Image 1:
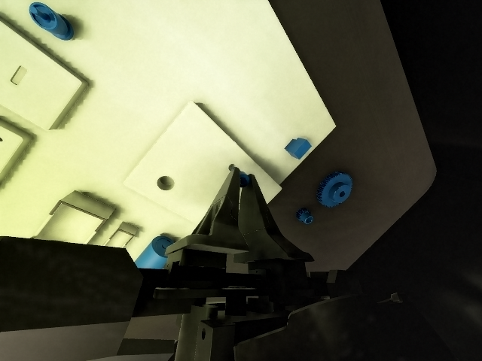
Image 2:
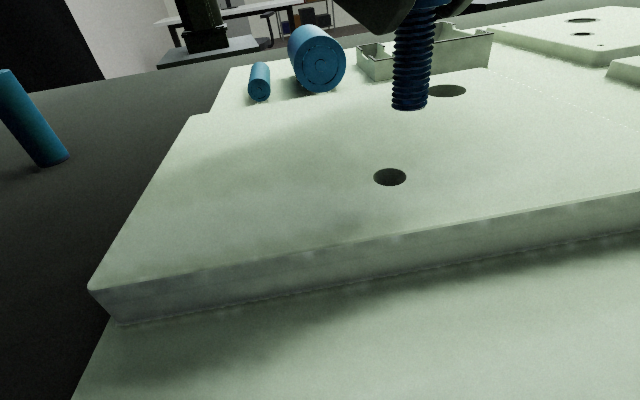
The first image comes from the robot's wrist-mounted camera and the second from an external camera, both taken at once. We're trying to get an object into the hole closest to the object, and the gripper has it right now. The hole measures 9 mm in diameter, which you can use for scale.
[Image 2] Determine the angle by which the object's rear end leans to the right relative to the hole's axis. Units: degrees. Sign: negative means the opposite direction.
1

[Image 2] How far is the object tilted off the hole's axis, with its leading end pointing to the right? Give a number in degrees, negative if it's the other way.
-1

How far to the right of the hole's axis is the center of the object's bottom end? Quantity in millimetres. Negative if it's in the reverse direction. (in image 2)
4

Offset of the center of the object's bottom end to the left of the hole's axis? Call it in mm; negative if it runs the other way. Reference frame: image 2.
-4
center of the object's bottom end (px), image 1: (235, 170)
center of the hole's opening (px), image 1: (232, 167)
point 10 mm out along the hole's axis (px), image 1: (234, 170)
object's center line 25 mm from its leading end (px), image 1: (241, 179)
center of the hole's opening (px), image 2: (389, 176)
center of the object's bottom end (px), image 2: (408, 105)
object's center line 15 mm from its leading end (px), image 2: (414, 35)
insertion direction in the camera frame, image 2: [0.12, 0.79, 0.60]
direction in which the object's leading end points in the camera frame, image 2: [0.10, 0.80, 0.59]
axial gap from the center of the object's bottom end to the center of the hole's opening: 20 mm
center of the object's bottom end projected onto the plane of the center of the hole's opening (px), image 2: (405, 176)
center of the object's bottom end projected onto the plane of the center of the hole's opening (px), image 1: (230, 164)
